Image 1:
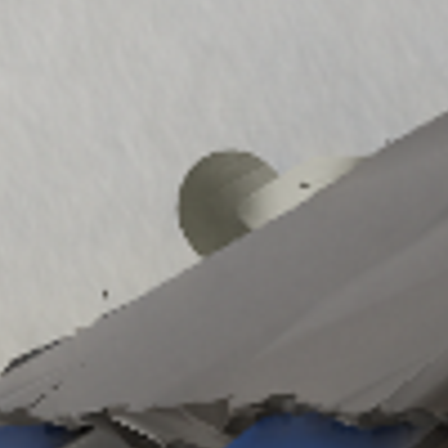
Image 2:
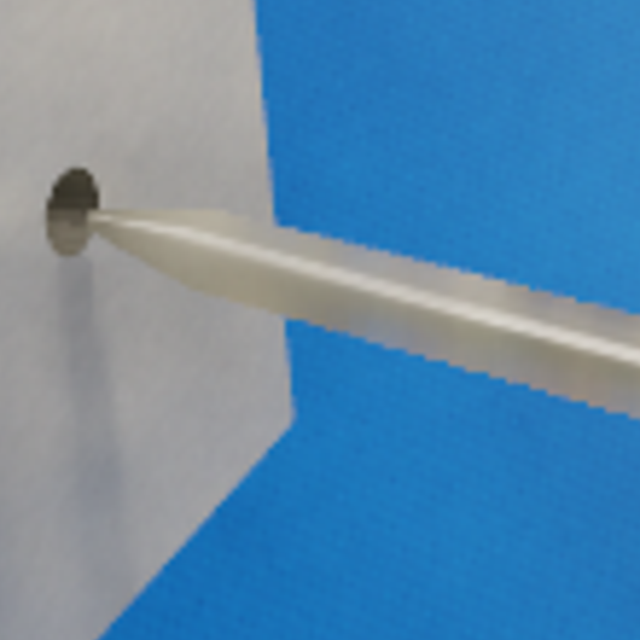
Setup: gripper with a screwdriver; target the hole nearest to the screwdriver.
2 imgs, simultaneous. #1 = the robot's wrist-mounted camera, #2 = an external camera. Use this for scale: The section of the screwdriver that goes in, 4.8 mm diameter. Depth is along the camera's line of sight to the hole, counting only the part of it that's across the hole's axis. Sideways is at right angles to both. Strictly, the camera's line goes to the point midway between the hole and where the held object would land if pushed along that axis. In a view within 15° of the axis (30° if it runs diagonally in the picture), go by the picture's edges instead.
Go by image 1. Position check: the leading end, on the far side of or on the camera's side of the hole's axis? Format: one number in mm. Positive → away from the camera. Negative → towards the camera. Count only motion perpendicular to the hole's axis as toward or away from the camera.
0.0
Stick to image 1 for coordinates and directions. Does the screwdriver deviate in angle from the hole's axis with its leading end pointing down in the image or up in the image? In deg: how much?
up, 10 degrees
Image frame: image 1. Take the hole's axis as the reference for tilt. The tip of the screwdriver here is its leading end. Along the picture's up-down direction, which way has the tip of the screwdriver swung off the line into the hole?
Upward
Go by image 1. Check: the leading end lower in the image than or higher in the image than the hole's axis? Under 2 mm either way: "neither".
neither
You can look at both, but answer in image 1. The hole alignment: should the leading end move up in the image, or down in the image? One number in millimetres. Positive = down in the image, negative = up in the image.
-0.4
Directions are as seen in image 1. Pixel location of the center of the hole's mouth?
(235, 210)
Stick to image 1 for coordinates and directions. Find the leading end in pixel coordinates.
(252, 210)
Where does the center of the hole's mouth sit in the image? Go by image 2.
(72, 212)
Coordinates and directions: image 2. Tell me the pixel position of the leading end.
(94, 220)
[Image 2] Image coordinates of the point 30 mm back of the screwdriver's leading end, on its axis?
(525, 338)
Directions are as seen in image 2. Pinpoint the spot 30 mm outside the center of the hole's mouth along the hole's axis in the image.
(539, 280)
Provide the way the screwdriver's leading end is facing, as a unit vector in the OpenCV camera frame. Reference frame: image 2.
[-0.78, -0.16, 0.61]
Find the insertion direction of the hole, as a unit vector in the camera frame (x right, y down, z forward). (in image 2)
[-0.88, -0.10, 0.47]
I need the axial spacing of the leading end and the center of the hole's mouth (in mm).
1.8 mm
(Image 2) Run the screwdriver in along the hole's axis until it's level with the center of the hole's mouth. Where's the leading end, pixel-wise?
(69, 216)
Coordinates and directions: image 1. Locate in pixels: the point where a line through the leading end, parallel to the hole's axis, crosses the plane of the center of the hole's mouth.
(239, 217)
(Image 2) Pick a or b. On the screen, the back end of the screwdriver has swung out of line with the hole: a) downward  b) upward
a
